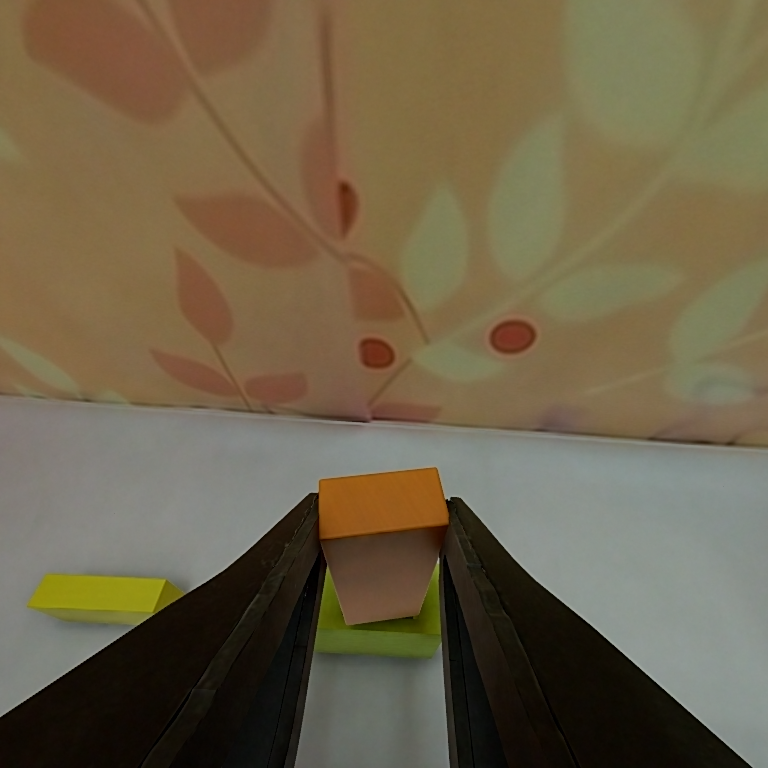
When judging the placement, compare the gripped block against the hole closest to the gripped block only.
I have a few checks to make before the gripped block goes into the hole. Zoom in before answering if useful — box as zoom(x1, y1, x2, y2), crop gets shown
zoom(230, 430, 470, 670)
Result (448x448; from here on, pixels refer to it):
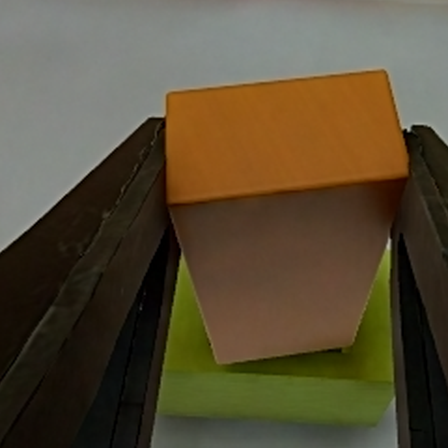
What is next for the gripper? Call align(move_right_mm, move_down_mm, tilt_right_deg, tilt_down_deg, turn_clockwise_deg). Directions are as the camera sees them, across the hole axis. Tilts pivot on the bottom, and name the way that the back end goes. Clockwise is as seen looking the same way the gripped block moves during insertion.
align(0.2, -2.8, 0, -1, 10)
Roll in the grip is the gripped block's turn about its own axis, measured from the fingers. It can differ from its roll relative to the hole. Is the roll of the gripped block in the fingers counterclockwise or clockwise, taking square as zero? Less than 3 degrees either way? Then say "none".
Counterclockwise
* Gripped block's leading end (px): (281, 317)
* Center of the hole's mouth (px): (282, 306)
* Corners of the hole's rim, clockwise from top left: (216, 262), (351, 269), (353, 353), (207, 345)
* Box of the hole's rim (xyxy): [207, 262, 353, 353]
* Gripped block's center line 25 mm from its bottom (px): (282, 283)
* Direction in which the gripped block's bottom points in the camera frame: [-0.01, 0.68, 0.73]
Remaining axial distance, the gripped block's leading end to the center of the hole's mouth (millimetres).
Can't tell exactly when looking along the axis: about 0 to 13 mm. A look from the side would settle it.
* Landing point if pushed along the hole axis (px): (281, 320)
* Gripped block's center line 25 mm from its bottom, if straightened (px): (281, 281)
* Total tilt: 1 degree
